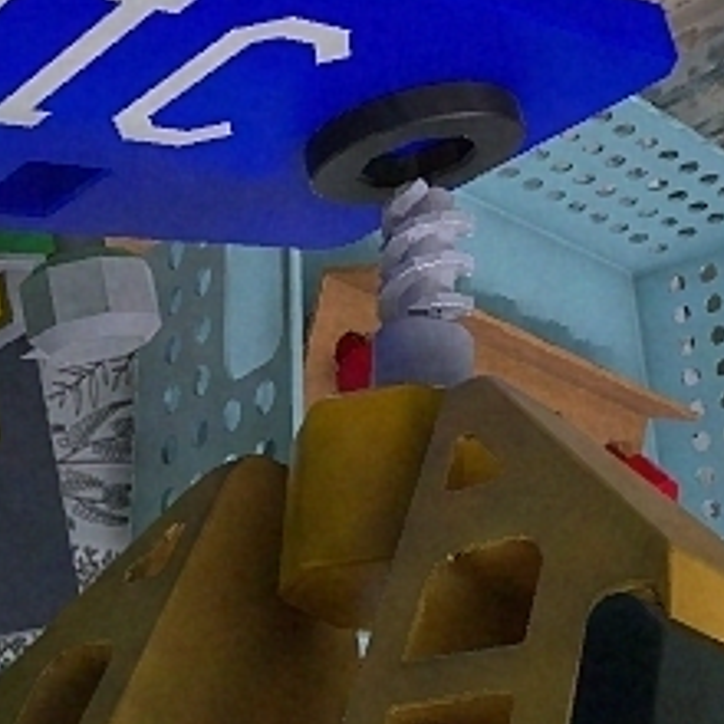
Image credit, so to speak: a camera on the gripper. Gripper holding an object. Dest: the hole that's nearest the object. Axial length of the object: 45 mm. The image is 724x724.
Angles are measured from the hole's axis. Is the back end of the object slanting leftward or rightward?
It slants leftward.

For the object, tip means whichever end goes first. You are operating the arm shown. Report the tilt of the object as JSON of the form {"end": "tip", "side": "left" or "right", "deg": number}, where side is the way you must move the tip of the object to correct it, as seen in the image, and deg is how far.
{"end": "tip", "side": "left", "deg": 14}

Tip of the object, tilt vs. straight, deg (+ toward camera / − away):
-17°

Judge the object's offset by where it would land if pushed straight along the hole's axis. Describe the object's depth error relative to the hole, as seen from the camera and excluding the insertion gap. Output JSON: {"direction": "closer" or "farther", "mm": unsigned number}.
{"direction": "farther", "mm": 3.0}

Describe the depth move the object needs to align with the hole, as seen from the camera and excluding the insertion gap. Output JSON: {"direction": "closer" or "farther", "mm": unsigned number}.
{"direction": "closer", "mm": 3.0}
